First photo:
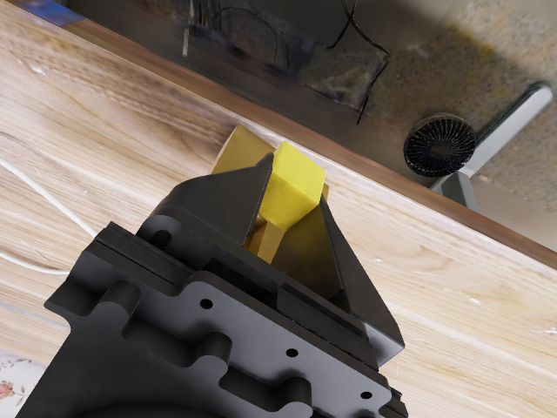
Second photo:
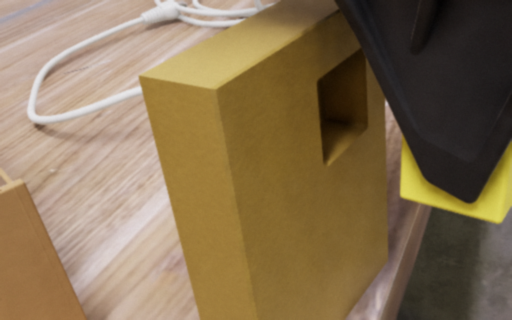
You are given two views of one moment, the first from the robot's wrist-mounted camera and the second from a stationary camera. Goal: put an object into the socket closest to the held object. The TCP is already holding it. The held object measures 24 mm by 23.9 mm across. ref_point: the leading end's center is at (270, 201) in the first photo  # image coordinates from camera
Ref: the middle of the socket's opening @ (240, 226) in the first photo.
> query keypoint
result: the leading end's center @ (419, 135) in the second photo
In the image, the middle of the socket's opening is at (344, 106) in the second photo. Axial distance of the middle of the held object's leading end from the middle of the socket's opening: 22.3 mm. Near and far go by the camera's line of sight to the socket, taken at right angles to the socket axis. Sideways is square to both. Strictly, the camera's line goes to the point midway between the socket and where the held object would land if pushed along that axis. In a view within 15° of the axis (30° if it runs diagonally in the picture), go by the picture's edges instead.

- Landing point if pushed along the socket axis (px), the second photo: (340, 120)
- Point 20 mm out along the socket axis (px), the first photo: (261, 205)
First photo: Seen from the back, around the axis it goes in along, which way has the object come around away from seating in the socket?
Clockwise
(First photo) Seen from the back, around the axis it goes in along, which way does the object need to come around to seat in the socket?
Counterclockwise
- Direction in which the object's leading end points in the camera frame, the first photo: [-0.56, 0.53, 0.64]
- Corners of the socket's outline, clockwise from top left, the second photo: (316, 80), (365, 44), (368, 127), (323, 170)
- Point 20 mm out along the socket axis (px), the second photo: (415, 119)
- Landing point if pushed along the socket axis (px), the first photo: (246, 225)
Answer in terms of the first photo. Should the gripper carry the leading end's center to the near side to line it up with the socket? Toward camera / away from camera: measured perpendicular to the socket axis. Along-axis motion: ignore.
Yes
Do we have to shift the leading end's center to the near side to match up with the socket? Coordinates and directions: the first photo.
Yes
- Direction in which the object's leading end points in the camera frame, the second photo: [-0.80, -0.22, 0.56]
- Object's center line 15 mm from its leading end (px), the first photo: (289, 182)
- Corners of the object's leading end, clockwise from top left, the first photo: (256, 171), (295, 199), (285, 233), (241, 203)
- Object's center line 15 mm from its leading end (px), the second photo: (481, 147)
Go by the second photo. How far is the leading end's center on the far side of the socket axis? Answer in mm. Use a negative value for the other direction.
-0.8
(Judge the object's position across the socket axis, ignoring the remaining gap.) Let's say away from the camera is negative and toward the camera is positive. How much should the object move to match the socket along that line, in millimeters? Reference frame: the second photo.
-0.8 mm
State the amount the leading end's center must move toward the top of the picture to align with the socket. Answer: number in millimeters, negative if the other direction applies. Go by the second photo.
3.7
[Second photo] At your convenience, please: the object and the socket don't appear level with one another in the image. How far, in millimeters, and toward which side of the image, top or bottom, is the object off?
Toward the bottom, 3.7 mm
